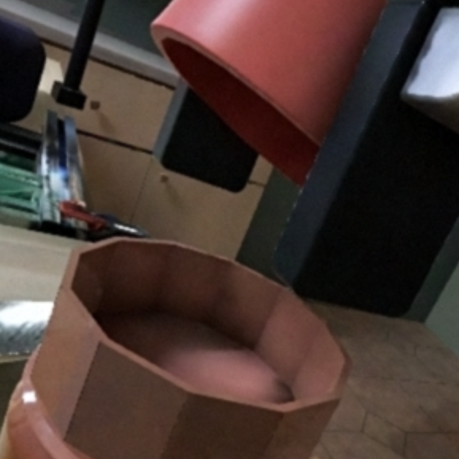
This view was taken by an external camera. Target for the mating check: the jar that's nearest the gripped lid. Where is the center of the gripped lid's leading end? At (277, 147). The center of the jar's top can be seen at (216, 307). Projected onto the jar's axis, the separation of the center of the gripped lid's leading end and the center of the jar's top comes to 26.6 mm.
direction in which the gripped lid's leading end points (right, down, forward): [-0.64, 0.77, 0.01]
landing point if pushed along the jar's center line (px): (222, 277)
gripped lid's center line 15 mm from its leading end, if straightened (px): (312, 64)
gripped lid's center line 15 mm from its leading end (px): (332, 81)
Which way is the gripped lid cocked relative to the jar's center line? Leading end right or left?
left
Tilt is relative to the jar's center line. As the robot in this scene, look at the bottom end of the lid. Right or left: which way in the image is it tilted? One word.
left
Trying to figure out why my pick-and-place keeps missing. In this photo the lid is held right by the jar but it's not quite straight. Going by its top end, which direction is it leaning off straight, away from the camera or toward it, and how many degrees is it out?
Away from the camera, 15°
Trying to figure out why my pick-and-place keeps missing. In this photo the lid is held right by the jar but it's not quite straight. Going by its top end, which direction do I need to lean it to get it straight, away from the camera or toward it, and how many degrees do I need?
Toward the camera, 15°
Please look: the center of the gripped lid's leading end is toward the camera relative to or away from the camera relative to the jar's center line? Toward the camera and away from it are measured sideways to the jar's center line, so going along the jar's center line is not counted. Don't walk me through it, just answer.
away
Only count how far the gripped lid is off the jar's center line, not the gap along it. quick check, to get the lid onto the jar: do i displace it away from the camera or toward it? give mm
toward the camera, 14 mm
